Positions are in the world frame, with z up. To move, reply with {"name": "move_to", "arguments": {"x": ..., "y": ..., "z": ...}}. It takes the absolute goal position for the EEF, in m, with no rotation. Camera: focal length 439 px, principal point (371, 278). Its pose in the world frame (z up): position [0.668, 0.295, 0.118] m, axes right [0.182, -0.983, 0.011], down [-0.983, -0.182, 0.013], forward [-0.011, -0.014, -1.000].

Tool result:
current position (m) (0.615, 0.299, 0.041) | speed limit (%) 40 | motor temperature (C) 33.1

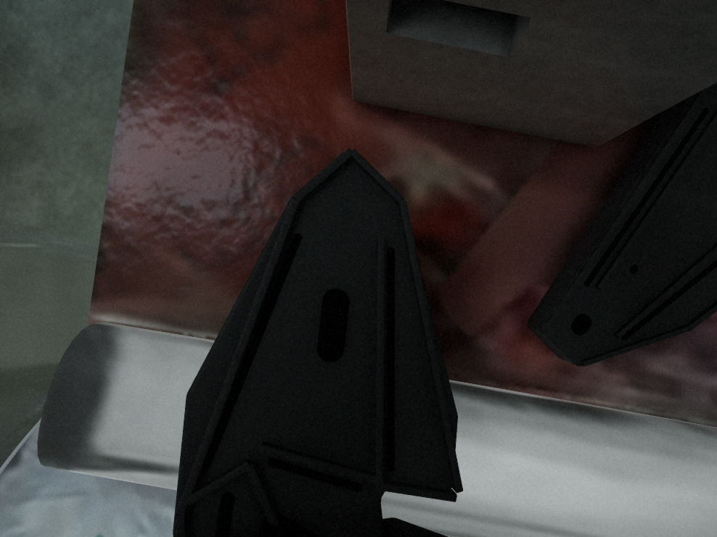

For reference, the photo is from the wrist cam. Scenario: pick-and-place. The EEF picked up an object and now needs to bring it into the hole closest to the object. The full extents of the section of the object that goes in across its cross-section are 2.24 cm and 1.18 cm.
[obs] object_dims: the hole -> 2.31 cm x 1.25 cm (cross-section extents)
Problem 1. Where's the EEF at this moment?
(0.615, 0.299, 0.041)
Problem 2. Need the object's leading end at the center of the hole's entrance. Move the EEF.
{"name": "move_to", "arguments": {"x": 0.640, "y": 0.285, "z": 0.043}}
